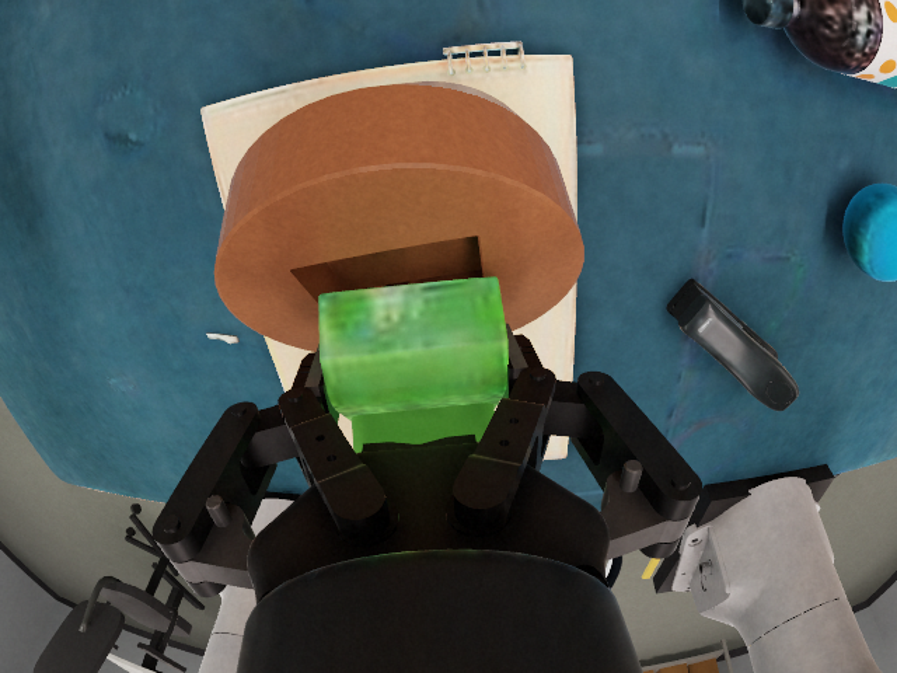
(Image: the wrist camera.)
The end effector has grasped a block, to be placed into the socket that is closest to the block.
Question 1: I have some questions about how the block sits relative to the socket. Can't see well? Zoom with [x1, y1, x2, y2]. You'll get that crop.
[200, 110, 630, 540]
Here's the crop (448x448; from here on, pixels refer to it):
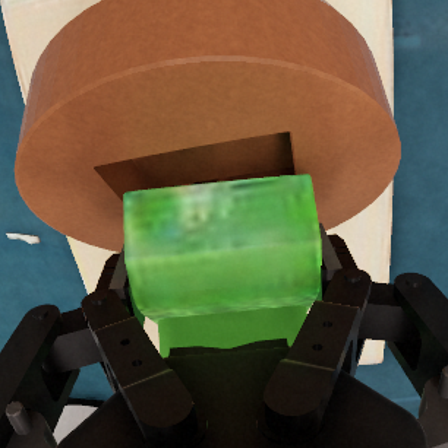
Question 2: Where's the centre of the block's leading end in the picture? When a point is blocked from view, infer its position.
(221, 214)
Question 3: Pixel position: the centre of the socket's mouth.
(209, 193)
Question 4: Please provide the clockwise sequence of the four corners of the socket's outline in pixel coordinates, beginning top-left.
(92, 167), (291, 130), (301, 214), (154, 237)
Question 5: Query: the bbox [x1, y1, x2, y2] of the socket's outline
[92, 130, 301, 237]
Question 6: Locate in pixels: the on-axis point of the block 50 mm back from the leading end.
(233, 344)
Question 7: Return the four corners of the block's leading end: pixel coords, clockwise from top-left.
(122, 191), (310, 172), (295, 232), (156, 245)
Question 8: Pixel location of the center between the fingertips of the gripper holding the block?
(225, 254)
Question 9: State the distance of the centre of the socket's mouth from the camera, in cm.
17.3 cm
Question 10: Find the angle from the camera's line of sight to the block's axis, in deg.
69°
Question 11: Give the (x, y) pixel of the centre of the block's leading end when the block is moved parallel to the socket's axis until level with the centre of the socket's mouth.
(221, 207)
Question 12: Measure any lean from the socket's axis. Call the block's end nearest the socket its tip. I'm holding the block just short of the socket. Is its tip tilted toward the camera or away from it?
Toward the camera.
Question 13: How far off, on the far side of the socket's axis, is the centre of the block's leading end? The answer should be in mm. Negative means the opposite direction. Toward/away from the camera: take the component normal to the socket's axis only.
+12.6
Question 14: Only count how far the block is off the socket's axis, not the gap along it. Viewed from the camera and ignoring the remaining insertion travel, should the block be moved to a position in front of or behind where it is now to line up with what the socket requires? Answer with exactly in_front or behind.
in_front
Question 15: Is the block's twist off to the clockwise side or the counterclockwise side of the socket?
clockwise
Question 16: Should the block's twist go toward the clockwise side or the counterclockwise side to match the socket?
counterclockwise
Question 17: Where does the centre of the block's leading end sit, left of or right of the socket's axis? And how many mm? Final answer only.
right, 3.8 mm
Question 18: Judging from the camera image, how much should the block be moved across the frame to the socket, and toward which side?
3.8 mm toward the left
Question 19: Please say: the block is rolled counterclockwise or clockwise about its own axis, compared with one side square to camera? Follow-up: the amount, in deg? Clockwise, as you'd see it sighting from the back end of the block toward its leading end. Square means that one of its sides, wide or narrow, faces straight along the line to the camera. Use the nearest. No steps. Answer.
counterclockwise, 2°
